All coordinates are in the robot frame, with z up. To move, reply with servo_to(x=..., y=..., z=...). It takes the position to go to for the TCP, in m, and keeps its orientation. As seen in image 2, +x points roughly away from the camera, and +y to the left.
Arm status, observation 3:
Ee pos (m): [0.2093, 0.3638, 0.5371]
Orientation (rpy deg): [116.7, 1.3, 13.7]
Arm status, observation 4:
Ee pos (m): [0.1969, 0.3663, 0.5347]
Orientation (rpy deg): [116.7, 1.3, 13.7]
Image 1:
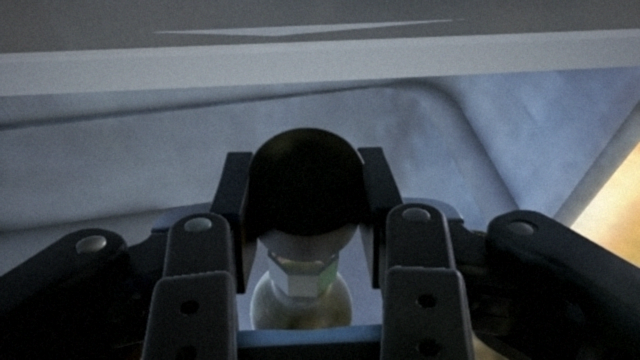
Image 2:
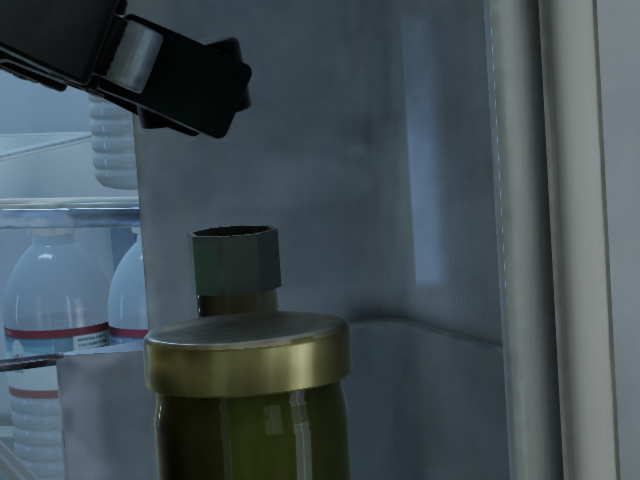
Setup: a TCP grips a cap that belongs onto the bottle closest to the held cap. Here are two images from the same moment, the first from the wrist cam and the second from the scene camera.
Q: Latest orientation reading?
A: [116.7, 1.3, 13.7]

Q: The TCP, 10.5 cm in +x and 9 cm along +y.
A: servo_to(x=0.3019, y=0.4563, z=0.5347)

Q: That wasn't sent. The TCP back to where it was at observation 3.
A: servo_to(x=0.2093, y=0.3638, z=0.5371)
